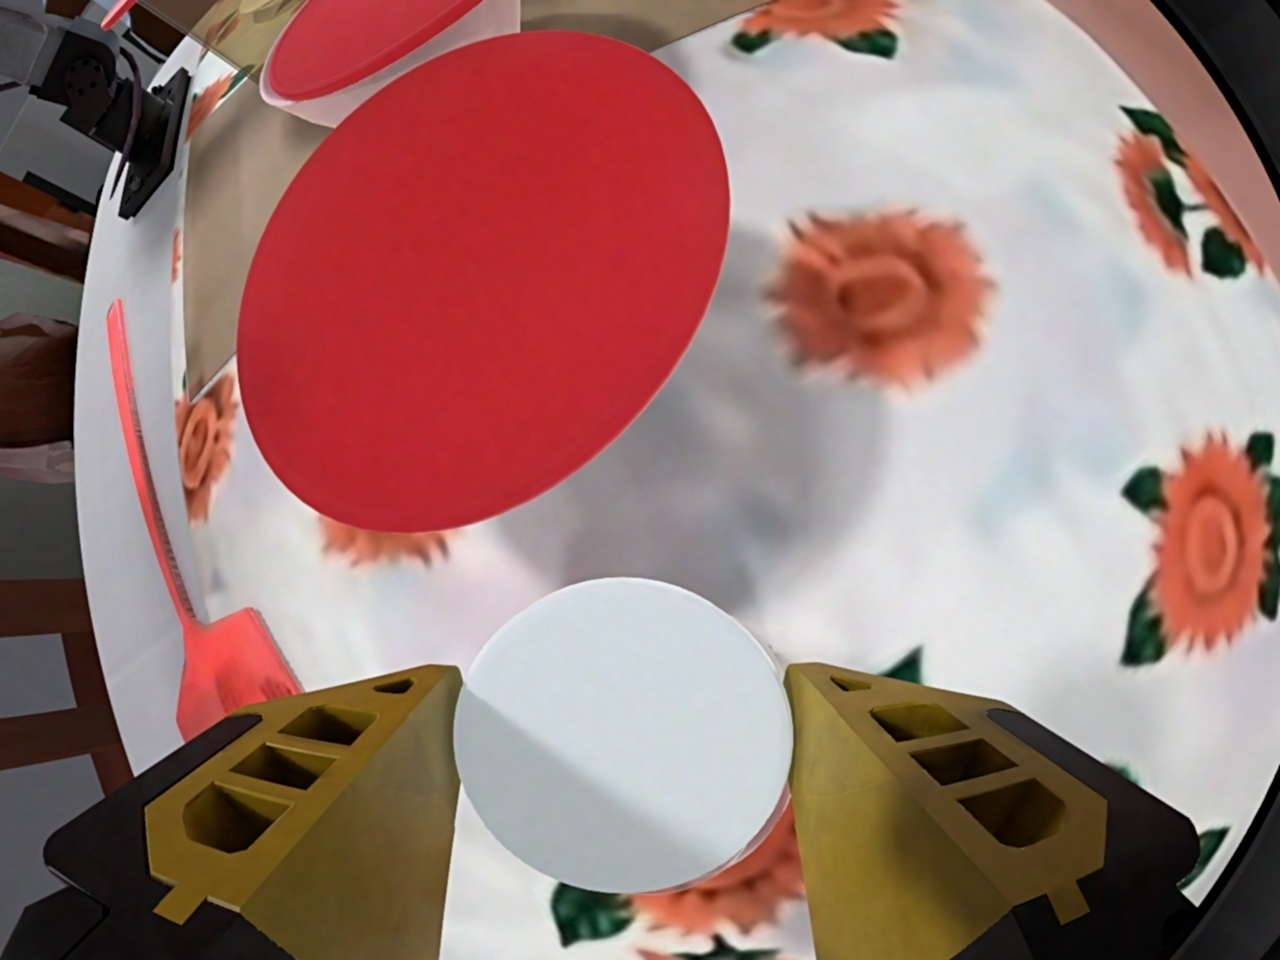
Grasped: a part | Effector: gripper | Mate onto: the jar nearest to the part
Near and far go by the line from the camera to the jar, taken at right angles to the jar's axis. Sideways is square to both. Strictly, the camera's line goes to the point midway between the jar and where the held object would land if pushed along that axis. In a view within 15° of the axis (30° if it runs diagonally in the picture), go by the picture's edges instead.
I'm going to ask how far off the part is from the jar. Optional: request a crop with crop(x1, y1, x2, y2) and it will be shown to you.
crop(200, 220, 940, 960)
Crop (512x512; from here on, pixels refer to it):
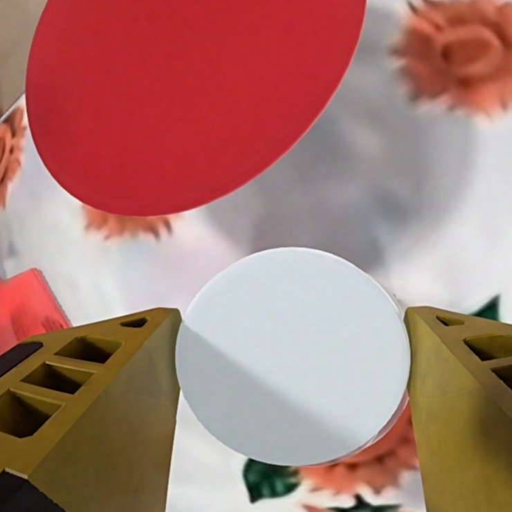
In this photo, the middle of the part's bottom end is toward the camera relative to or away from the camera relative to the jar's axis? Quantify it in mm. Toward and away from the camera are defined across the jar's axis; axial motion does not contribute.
14 mm toward
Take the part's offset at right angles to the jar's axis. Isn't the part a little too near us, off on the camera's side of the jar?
Yes
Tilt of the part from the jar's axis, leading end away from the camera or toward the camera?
Away
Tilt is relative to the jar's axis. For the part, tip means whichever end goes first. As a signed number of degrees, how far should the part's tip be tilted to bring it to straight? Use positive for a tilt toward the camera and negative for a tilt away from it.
+9°
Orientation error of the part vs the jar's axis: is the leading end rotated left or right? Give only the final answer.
Left
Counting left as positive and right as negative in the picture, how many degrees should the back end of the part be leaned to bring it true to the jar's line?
12°
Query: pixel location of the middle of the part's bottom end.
(292, 355)
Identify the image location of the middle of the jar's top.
(297, 397)
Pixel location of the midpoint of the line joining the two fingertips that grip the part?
(292, 327)
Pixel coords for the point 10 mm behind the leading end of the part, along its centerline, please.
(292, 367)
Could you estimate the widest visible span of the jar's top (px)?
176
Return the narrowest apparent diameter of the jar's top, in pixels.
151
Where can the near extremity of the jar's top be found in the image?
(346, 328)
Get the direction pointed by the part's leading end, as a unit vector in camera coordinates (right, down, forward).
[-0.03, 0.14, 0.99]
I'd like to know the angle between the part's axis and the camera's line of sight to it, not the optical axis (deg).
18
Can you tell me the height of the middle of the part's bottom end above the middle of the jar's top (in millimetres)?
8
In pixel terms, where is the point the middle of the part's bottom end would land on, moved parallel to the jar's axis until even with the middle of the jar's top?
(300, 346)
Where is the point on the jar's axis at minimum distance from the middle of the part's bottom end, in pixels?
(289, 409)
